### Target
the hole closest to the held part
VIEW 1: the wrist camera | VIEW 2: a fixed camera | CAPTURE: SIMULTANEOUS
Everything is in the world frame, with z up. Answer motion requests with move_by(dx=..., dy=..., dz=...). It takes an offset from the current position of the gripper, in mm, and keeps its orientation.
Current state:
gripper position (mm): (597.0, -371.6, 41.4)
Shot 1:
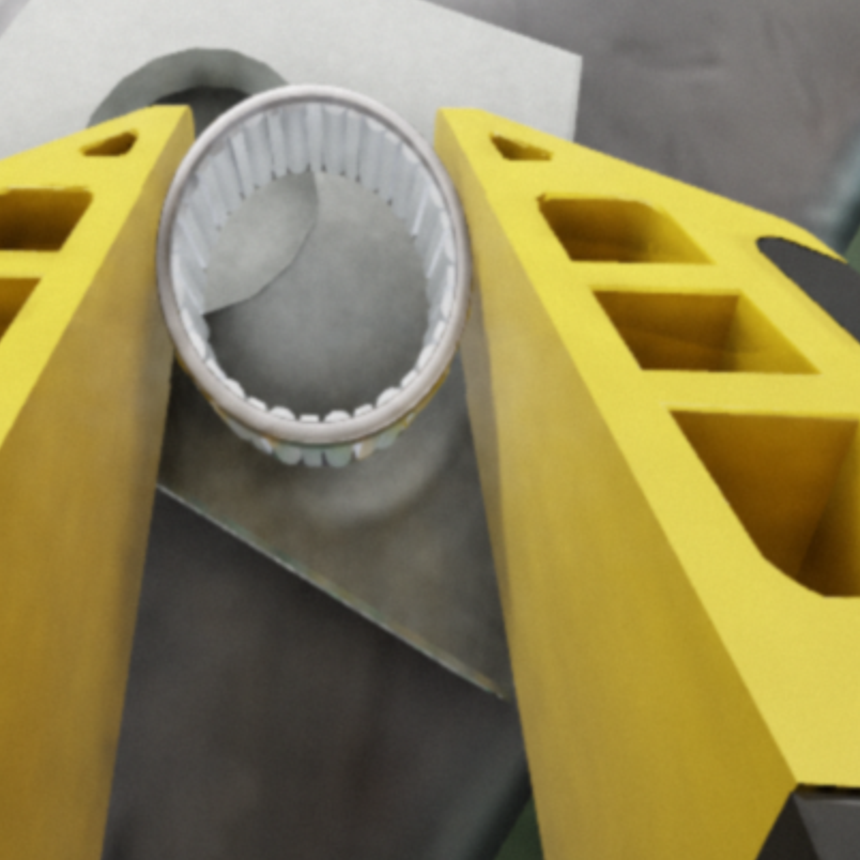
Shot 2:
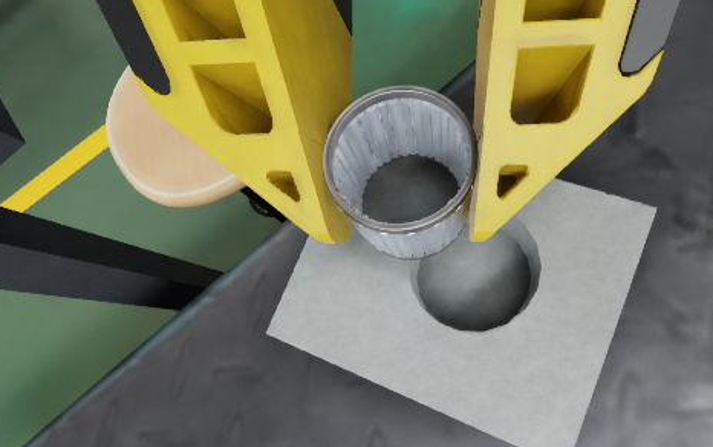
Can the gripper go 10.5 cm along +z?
move_by(dx=0.0, dy=0.0, dz=105.0)
